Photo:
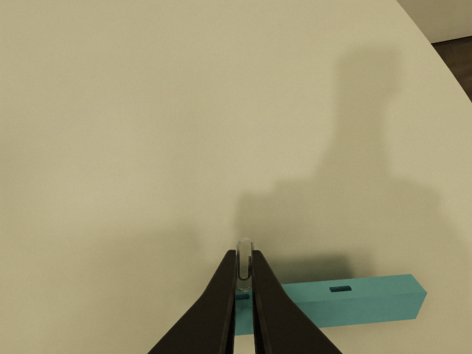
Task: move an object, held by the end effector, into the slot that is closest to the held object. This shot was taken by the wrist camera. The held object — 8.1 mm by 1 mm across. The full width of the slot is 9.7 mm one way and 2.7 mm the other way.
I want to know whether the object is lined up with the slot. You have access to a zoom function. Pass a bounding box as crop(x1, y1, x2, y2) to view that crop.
crop(200, 220, 300, 320)
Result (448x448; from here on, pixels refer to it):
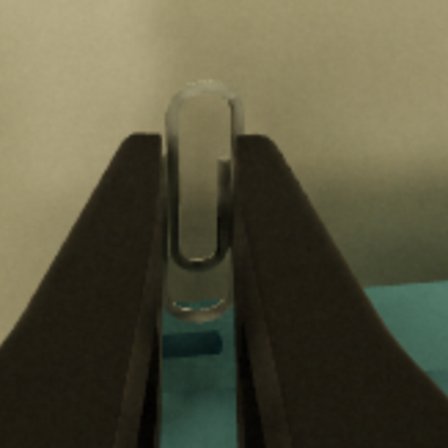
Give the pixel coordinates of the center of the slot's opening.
(172, 345)
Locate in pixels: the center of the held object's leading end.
(198, 321)
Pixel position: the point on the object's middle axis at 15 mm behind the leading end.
(198, 205)
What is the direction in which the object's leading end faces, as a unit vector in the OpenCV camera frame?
[0.01, 0.89, 0.45]
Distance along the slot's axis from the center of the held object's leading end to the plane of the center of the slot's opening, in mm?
1 mm
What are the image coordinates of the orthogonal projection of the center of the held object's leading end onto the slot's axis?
(172, 340)
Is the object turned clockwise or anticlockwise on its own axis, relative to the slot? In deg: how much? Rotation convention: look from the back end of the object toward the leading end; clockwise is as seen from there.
0.8° clockwise
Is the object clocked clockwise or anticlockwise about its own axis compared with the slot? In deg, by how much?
0.8° clockwise
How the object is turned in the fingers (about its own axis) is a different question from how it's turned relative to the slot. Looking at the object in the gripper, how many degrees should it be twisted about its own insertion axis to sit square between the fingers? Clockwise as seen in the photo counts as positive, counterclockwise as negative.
5.3°
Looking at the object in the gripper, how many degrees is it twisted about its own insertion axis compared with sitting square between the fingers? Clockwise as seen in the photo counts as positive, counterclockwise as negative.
-5.3°
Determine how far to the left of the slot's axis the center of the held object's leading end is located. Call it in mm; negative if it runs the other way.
-3
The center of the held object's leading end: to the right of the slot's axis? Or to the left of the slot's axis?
right
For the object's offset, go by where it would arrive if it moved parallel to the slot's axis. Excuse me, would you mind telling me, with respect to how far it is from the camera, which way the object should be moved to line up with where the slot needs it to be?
Nearer the camera
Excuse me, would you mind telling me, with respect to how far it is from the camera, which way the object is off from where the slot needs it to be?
Too far from the camera
